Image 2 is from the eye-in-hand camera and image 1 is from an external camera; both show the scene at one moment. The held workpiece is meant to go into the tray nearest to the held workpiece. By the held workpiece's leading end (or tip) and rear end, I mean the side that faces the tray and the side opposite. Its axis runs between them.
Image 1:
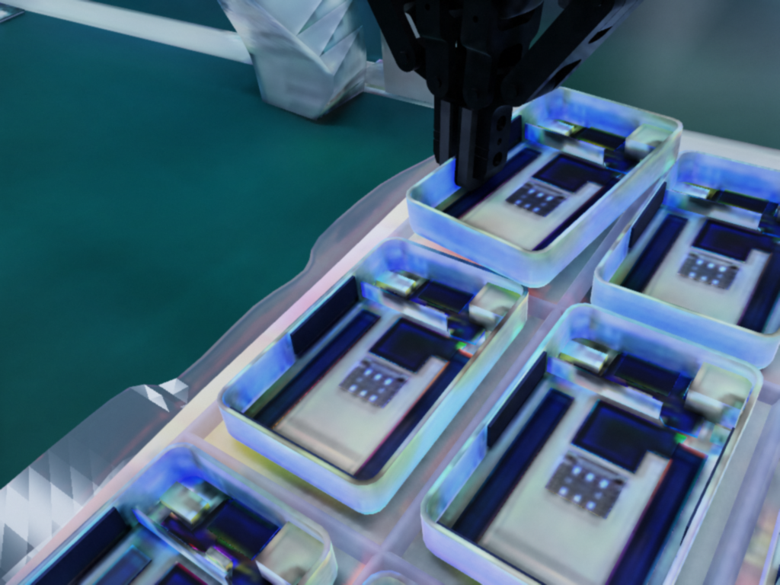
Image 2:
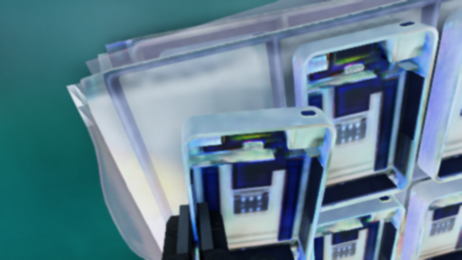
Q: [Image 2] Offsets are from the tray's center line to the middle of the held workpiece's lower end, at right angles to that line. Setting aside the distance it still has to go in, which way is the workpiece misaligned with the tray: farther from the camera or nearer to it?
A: Farther
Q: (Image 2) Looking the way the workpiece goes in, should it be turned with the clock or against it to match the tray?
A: Against it
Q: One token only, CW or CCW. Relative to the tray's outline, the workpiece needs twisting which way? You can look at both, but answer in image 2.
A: CCW
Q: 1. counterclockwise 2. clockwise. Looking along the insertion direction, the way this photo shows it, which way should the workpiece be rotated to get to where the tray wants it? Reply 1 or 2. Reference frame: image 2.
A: 1
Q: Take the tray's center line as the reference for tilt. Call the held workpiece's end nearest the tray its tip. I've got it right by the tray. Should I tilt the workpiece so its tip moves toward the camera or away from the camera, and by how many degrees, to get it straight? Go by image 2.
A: Tip away from the camera, 2°
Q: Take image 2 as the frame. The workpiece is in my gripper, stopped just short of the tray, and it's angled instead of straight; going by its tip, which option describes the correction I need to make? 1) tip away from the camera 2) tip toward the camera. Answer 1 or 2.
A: 1
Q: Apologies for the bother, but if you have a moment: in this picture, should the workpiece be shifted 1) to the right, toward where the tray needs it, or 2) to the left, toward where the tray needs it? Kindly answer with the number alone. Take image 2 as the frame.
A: 2
